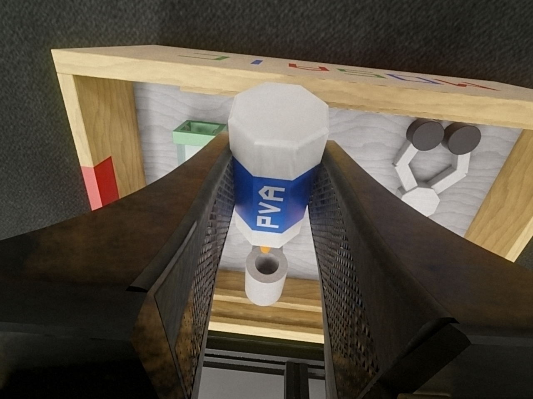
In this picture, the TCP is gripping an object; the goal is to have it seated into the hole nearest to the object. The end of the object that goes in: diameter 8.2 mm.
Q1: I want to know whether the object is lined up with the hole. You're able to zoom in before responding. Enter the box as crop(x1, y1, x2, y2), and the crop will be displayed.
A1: crop(220, 200, 320, 300)
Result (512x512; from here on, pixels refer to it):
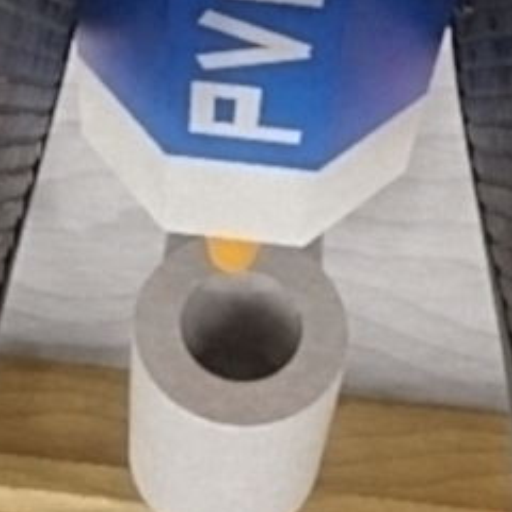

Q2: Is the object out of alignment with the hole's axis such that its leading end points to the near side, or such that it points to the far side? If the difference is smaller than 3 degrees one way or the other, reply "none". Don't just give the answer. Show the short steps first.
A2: If it were straight, the object would be seen about 30° from end-on
It's seen about 26° from end-on
Its tail end leans 30 - 26 = 4° to the near side, so its leading end points to the far side
Answer: Far side

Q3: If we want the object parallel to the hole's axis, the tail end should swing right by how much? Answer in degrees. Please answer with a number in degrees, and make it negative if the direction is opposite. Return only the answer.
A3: 0

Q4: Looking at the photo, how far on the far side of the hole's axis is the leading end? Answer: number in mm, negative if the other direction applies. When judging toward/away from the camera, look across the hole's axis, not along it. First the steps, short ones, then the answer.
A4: Leading end at (232, 251), hole at (241, 324)
Gap along the axis ≈ 11.7 mm
Pushed straight in, it lands at (225, 312)
Its miss has a component of 9.6 px to the far side
Scale that way ≈ 9.29 px/mm
Offset = 9.6 / 9.29 = 1.0 mm
Answer: 1.0

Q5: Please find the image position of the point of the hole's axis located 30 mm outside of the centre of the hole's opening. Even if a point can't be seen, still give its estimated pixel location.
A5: (266, 150)

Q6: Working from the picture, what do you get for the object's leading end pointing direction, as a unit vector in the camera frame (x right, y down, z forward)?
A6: [-0.05, 0.58, 0.81]

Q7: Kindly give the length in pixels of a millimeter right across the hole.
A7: 10.3

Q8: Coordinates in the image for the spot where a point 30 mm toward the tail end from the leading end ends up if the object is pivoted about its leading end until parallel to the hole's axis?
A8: (257, 49)
